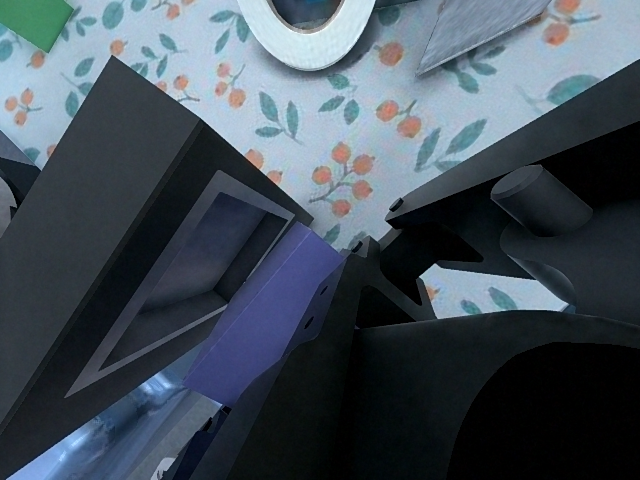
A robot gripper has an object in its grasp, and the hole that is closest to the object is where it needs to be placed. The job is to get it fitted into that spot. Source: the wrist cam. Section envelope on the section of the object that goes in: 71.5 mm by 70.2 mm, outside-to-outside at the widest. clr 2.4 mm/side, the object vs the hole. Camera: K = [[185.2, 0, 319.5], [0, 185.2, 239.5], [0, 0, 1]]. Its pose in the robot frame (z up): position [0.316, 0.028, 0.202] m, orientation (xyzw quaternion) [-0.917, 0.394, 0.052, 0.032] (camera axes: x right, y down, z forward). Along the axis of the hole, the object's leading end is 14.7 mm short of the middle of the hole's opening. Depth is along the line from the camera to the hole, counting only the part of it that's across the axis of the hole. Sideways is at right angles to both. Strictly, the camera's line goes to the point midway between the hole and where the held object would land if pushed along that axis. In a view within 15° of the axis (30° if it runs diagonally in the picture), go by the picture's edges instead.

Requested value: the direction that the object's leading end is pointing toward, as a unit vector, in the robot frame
[-0.04, 0.94, 0.34]

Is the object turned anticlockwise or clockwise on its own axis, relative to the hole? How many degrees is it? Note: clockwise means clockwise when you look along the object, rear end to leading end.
Clockwise, 4 deg

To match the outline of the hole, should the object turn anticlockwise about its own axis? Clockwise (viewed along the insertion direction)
Yes

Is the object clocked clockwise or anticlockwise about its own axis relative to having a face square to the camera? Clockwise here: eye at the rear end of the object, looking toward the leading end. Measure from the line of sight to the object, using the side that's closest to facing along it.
Anticlockwise

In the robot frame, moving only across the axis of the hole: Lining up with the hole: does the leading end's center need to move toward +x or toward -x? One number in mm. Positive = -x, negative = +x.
7.8

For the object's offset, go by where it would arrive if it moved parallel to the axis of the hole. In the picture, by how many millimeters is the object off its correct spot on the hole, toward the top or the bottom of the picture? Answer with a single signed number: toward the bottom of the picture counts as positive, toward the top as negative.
-8.2 mm

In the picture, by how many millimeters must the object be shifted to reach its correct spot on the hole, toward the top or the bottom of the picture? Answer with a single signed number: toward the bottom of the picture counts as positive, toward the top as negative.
+8.2 mm

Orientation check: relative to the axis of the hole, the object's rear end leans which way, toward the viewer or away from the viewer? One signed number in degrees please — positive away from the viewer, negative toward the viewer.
20

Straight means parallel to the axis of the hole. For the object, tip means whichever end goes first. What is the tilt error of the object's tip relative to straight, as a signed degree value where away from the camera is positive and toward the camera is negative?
-20°
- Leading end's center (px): [258, 274]
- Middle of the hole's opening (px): [226, 269]
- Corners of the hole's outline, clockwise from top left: [220, 191], [288, 220], [229, 303], [95, 374]
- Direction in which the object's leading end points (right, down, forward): [-0.74, -0.63, -0.24]
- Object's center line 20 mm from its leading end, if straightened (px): [287, 297]
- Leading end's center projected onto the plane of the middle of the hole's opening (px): [237, 257]
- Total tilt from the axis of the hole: 20 deg
